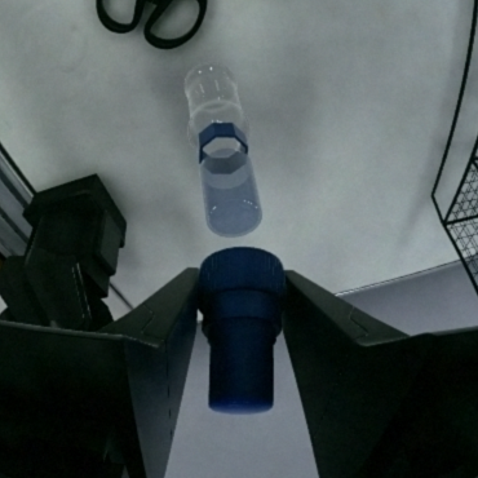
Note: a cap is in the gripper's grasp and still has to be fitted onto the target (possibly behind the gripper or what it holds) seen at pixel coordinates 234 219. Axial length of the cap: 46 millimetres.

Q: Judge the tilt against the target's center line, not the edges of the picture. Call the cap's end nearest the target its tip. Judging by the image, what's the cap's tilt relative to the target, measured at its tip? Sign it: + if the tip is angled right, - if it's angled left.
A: 6°

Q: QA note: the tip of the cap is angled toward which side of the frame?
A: Right

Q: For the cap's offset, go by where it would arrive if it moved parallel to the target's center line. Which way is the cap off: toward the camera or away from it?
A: Away from the camera, 4.4 mm.

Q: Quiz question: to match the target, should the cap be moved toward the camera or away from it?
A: Toward it
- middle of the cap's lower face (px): (241, 271)
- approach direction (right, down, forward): [-0.05, -0.75, 0.66]
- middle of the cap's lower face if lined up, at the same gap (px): (241, 264)
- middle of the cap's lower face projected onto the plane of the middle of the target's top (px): (234, 228)
